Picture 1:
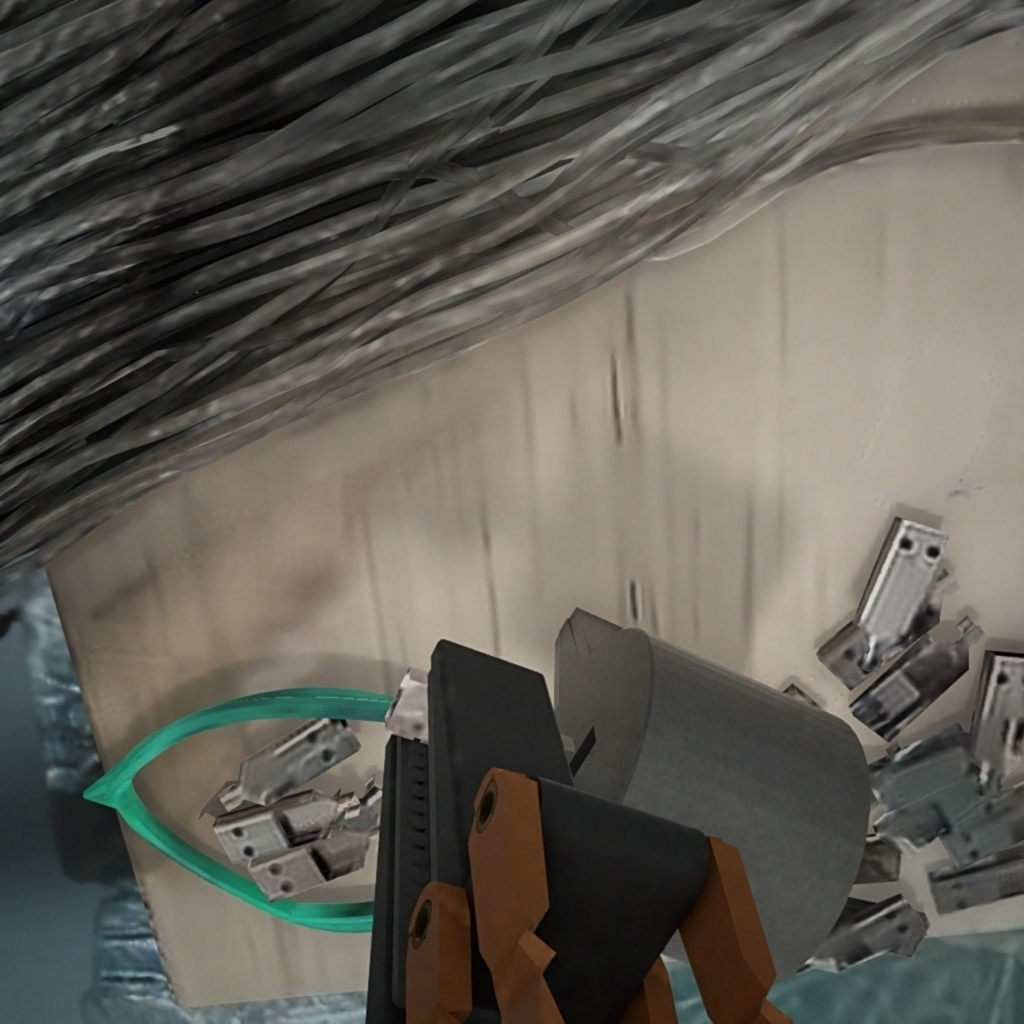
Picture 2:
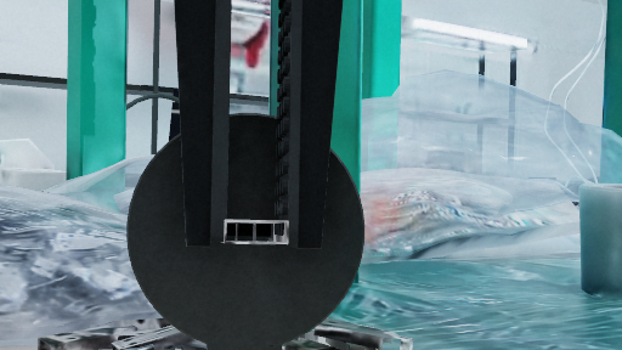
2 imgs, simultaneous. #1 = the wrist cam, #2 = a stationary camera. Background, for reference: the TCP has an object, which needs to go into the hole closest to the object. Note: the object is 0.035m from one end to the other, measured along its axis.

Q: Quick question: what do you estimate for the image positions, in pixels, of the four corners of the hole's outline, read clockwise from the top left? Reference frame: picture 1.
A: [593, 724], [596, 742], [563, 794], [561, 776]
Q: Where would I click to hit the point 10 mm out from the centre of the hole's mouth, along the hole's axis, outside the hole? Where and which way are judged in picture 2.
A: [248, 235]
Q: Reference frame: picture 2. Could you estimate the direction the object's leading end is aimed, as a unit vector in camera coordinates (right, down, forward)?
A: [-0.14, 0.07, 0.99]
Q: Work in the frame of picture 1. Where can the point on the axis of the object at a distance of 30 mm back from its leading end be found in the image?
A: [423, 706]
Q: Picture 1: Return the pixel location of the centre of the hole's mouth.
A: [578, 759]
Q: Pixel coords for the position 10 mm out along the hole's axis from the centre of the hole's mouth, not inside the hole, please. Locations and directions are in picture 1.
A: [531, 740]
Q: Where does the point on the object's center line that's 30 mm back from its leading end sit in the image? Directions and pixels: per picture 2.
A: [254, 232]
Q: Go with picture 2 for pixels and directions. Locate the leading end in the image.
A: [245, 233]
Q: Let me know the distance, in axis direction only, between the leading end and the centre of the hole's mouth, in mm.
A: 2 mm
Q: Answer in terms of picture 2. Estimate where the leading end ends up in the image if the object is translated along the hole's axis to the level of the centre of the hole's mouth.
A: [245, 232]
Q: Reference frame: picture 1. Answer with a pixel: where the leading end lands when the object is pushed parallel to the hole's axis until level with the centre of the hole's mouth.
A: [579, 757]
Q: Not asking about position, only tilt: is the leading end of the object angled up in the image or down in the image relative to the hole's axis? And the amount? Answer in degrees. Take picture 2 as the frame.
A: Down, 5°
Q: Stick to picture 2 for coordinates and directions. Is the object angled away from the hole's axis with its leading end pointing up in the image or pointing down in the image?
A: Down
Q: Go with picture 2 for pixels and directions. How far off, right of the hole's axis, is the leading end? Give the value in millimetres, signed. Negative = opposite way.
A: -1
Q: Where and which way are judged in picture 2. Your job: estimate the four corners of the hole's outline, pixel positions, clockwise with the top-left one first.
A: [218, 219], [276, 220], [275, 244], [218, 243]
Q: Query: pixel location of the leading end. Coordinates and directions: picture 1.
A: [569, 752]
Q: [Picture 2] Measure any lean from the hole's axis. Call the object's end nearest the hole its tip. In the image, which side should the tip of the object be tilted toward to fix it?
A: Right
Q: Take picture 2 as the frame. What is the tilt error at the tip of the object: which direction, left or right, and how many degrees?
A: Left, 2°
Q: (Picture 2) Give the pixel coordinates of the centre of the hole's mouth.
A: [247, 232]
